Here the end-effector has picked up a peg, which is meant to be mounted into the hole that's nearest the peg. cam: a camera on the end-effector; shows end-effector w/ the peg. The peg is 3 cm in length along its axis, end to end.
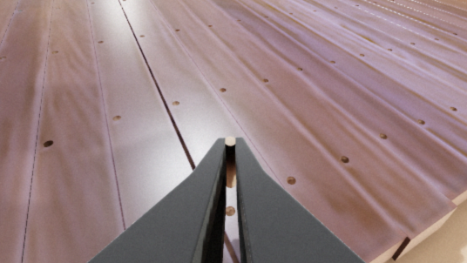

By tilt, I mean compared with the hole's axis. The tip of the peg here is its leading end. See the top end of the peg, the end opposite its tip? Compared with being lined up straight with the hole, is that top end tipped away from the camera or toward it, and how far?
Toward the camera, 4 degrees.
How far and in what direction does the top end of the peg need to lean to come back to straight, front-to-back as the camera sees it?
4° away from the camera
